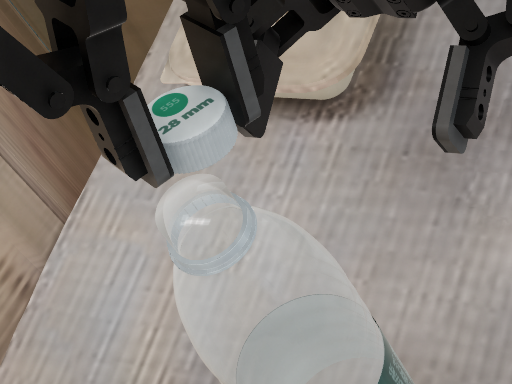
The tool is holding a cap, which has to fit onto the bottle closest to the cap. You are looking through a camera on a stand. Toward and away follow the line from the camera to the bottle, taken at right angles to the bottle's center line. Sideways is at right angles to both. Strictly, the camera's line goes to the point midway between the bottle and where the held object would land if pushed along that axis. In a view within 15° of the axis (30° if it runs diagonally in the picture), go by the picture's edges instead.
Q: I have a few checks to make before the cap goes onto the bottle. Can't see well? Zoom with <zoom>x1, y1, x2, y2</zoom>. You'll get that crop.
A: <zoom>20, 40, 320, 340</zoom>
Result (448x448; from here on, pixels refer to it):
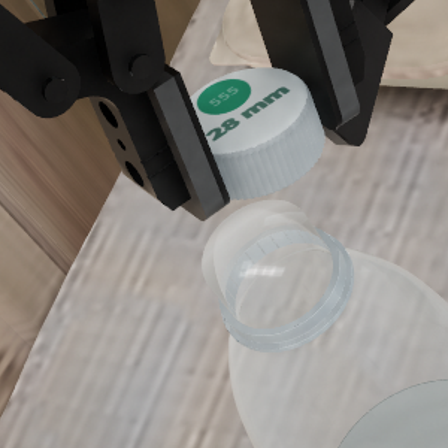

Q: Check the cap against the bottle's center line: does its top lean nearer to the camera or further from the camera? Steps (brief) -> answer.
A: Lower end at (258, 154)
10 mm back along its center line: (245, 119)
If it were straight, that would be at (239, 126)
The difference has a component of 3.4 px further from the camera
At about 3.14 px/mm, that's 3.4 / 3.14 = 1.1 mm
Its top leans asin(1.1 / 10) = 6° that way, so its lower end points nearer to the camera
Answer: further

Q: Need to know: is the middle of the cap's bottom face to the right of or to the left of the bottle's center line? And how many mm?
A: right, 12.4 mm

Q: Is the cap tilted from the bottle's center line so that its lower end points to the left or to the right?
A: left

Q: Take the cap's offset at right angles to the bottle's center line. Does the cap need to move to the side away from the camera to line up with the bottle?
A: No

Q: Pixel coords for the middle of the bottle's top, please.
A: (255, 248)

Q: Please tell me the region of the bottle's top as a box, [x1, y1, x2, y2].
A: [201, 198, 311, 299]

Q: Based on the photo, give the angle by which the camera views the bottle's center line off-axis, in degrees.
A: 44°

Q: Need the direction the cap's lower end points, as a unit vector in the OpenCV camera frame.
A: [0.24, 0.73, 0.64]

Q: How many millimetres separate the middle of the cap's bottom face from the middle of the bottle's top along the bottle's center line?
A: 5.7 mm

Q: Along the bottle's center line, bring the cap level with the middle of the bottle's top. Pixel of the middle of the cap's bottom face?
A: (268, 169)
